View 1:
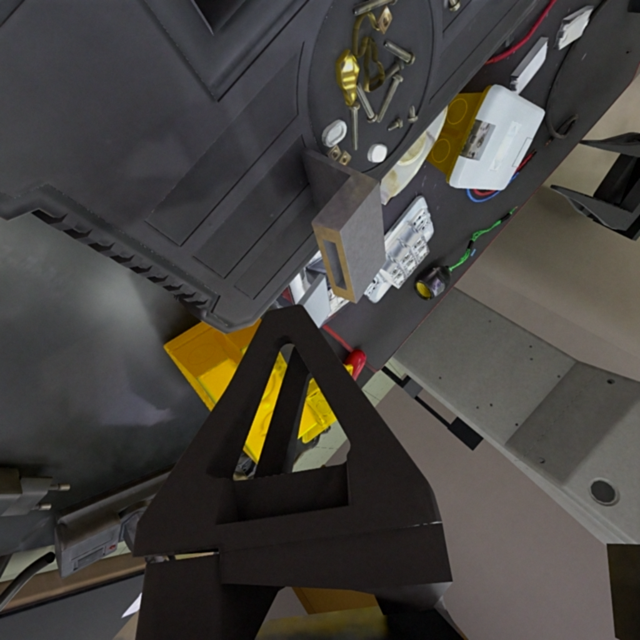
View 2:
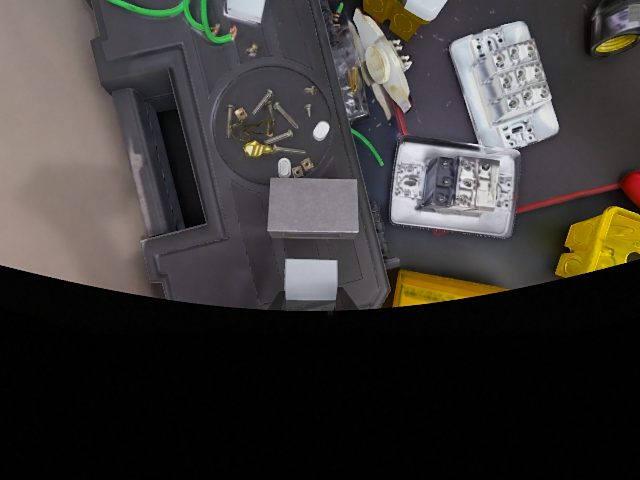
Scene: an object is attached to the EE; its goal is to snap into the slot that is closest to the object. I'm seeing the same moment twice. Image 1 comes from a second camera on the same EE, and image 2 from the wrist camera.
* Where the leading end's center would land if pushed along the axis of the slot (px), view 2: [311, 233]
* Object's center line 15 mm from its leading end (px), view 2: [311, 288]
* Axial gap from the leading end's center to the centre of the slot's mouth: 14.7 mm
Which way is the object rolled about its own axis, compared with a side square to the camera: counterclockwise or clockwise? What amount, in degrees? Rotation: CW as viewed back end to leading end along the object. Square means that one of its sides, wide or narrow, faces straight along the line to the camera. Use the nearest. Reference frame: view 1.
24° counterclockwise
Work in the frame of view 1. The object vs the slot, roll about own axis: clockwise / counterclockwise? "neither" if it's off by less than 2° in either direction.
Clockwise
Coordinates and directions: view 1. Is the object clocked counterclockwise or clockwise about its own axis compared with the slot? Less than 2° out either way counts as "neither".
Clockwise
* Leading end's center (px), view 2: [311, 259]
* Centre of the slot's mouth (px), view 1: [335, 266]
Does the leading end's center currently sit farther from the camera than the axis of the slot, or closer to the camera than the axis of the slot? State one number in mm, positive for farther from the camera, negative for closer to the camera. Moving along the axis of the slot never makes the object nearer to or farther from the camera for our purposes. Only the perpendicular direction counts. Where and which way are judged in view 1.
-2.4
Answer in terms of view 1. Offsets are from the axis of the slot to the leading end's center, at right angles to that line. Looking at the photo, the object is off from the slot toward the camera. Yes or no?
Yes
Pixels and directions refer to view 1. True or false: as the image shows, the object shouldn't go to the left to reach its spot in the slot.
False
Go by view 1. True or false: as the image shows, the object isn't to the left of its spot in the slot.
True
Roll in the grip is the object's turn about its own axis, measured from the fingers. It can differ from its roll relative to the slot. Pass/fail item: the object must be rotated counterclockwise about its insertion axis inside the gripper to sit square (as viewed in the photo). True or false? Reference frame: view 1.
True
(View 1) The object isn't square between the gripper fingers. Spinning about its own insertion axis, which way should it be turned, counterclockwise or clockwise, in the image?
counterclockwise
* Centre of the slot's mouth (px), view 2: [311, 235]
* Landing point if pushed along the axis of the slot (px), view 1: [344, 269]
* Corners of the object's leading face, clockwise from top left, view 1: [320, 273], [325, 275], [331, 311], [326, 308]
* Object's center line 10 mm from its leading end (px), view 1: [313, 311]
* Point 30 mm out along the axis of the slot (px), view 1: [297, 316]
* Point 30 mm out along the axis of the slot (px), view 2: [311, 289]
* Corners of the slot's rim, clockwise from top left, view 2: [282, 233], [340, 234], [339, 237], [284, 236]
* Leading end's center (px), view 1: [326, 293]
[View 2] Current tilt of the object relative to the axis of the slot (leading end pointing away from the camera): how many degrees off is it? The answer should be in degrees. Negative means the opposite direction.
0
